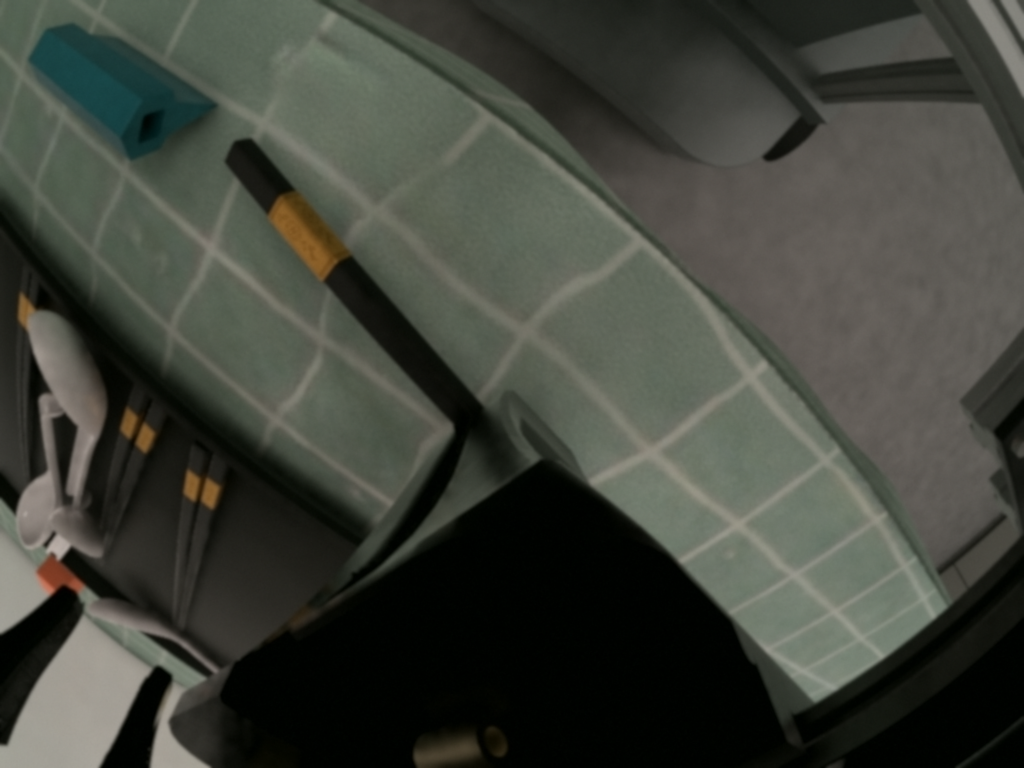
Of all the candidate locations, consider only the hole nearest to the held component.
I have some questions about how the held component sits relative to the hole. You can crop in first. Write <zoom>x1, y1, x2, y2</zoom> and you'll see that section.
<zoom>90, 30, 390, 330</zoom>
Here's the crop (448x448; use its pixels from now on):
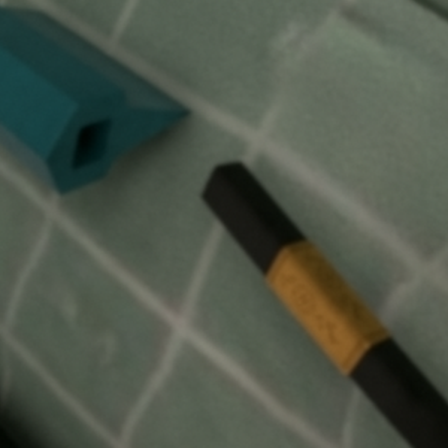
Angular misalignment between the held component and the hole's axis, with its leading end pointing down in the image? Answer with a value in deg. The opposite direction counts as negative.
-11
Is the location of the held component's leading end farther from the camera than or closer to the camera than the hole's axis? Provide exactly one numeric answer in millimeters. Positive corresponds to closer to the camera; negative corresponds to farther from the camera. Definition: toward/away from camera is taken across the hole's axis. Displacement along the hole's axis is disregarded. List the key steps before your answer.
Leading end at (219, 176), hole at (91, 143)
Gap along the axis ≈ 29.1 mm
Pushed straight in, it lands at (103, 94)
Its miss has a component of 20.0 px closer to the camera
Scale that way ≈ 3.67 px/mm
Offset = 20.0 / 3.67 = 5.4 mm
So: +5.4
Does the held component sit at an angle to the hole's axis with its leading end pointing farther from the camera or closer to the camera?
Farther
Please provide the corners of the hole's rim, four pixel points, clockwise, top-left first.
(79, 127), (113, 116), (103, 159), (70, 171)
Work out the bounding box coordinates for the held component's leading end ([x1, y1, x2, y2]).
[196, 157, 242, 197]
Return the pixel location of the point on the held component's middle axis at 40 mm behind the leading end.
(388, 377)
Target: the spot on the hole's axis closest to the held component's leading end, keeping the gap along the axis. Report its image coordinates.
(202, 228)
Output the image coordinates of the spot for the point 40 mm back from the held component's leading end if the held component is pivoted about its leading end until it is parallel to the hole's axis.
(432, 333)
